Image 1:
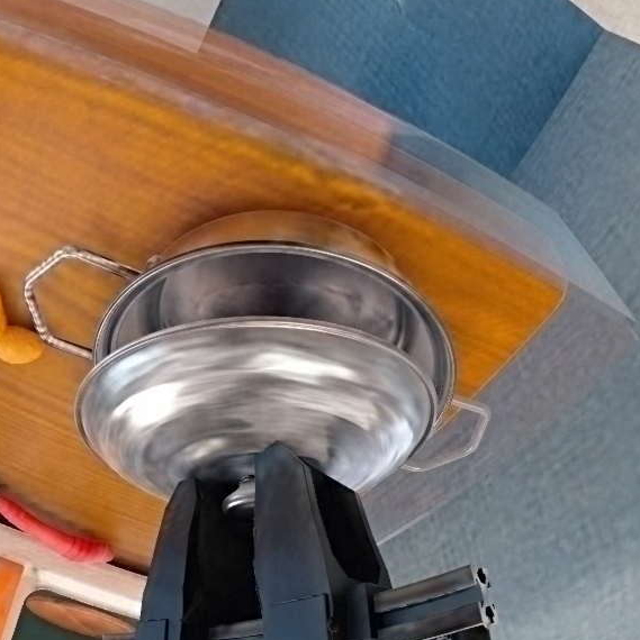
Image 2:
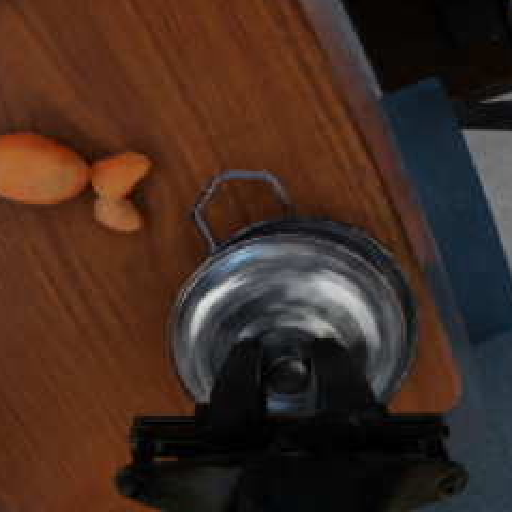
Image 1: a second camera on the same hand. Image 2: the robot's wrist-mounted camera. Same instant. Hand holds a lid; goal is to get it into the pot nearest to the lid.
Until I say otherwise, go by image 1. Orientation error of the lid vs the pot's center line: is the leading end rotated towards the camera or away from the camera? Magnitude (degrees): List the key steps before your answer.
If it were straight, the lid would be seen about 53° from end-on
It's seen about 60° from end-on
Its tail end leans 60 - 53 = 7° away from the camera, so its leading end points towards the camera
=> Towards, 7 deg
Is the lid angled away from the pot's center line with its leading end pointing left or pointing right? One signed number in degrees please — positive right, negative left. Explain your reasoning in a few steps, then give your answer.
Leading end at (257, 431)
10 mm back along its center line: (258, 464)
If it were straight, that would be at (254, 462)
The difference has a component of 3.9 px right
At about 3.96 px/mm, that's 3.9 / 3.96 = 1.0 mm
Its tail end leans asin(1.0 / 10) = 6° that way, so its leading end points left
=> -6
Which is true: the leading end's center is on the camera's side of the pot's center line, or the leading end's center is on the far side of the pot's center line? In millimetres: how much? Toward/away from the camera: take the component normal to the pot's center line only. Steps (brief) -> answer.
Image 1: leading end at (257, 431), pot at (271, 399)
Image 2: leading end at (289, 345), pot at (301, 335)
Let g be the gap along the axis, d the offset away from image 1's camera, and s the offset to the right in image 1
s ≈ -2.9 mm
In image 1 it looks 9.0 mm out along the axis: 0.76 g + 0.65 d + 0.01 s = 9.0
In image 2 it looks -5.2 mm across the axis (right is positive): -0.76 d + 0.65 s = -5.2
Solving: g = 8.1 mm, d = 4.4 mm
=> Far side, 4.4 mm
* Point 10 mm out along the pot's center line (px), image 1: (269, 428)
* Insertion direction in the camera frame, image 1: [0.10, -0.53, 0.84]
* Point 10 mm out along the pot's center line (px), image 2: (302, 344)
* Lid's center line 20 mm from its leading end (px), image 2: (290, 372)
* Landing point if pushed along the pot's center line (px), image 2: (288, 338)
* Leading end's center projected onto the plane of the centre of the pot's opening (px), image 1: (260, 408)
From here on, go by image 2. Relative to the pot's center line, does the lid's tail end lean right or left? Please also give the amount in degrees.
Left, 1 deg
